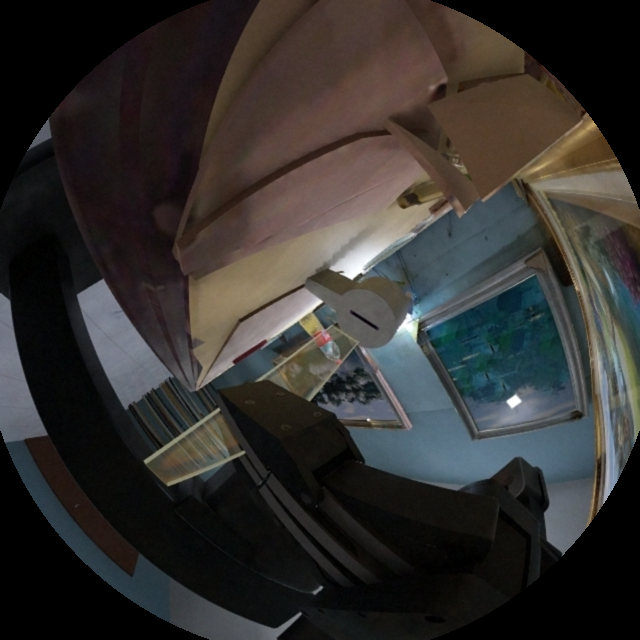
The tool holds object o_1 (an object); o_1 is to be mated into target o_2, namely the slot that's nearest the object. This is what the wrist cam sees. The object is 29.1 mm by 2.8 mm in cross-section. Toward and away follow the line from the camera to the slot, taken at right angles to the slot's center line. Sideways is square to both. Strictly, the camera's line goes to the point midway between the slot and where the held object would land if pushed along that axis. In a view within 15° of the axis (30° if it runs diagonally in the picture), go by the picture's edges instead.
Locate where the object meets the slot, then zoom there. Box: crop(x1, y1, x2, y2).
crop(240, 260, 400, 420)
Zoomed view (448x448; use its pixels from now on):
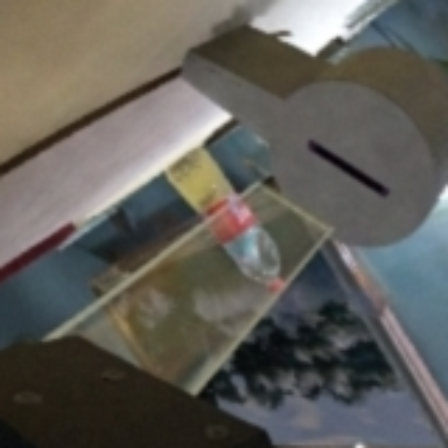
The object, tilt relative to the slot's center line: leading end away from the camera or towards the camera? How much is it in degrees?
20° away
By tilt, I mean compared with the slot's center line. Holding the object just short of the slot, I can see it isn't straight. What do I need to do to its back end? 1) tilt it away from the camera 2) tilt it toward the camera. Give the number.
1
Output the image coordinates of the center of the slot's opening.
(347, 168)
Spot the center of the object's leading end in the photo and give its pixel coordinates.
(296, 206)
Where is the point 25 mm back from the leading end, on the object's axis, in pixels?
(273, 229)
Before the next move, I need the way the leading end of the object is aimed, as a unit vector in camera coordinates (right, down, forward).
[0.37, -0.21, 0.91]
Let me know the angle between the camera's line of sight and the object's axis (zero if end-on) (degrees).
22
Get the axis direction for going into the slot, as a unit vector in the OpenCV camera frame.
[0.57, -0.42, 0.71]
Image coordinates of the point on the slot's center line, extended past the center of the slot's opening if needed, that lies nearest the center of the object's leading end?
(303, 211)
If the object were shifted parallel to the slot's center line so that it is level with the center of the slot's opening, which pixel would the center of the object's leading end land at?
(341, 163)
